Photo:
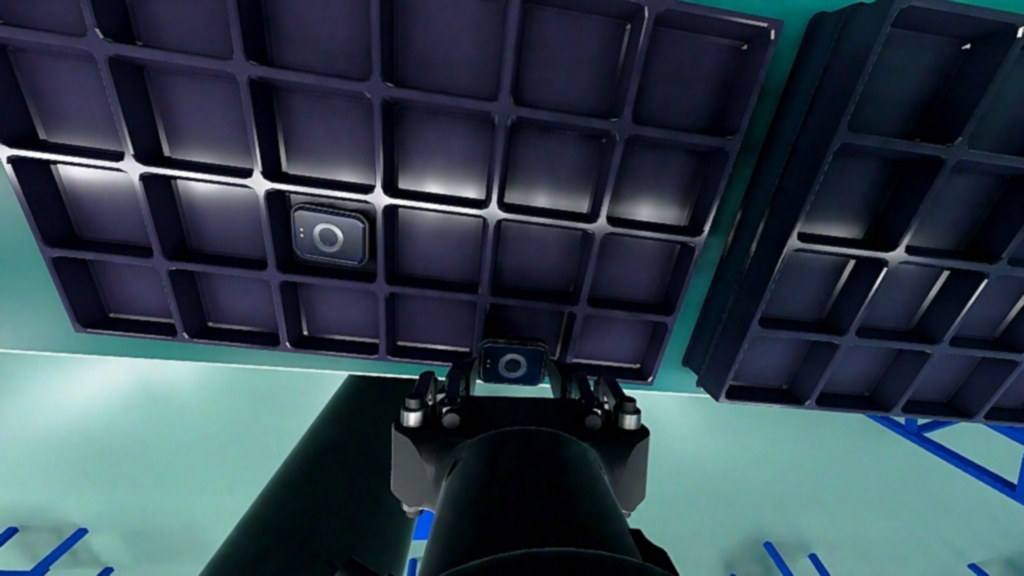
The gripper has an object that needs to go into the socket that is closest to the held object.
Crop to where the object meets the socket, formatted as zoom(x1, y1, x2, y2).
zoom(420, 280, 610, 470)
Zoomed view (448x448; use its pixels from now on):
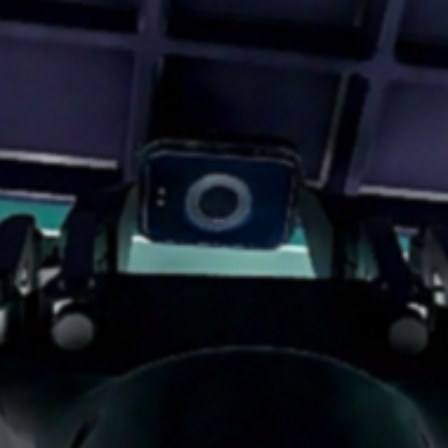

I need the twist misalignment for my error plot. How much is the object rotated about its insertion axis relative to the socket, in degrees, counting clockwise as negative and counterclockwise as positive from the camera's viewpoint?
2°

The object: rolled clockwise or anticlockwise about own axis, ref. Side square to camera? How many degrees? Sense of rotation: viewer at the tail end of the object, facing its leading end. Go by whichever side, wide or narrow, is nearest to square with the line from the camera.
Clockwise, 8 degrees

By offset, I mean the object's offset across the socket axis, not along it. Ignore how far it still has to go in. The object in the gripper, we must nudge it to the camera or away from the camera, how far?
To the camera, 9.0 mm.

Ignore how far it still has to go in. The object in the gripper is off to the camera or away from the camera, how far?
Away from the camera, 9.0 mm.

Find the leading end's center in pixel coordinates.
x=217, y=182

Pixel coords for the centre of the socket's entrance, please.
x=252, y=142

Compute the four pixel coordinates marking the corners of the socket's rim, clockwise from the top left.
x=155, y=51, x=373, y=75, x=338, y=224, x=138, y=205

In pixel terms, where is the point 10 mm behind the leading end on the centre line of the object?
x=218, y=201

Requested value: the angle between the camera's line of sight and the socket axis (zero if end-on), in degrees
31 degrees

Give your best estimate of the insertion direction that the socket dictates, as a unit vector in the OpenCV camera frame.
[-0.03, -0.37, 0.93]

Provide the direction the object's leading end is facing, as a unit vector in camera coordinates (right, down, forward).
[-0.02, -0.37, 0.93]

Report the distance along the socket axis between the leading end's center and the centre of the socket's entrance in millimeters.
7.3 mm

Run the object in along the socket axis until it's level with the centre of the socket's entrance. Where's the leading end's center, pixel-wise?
x=217, y=169
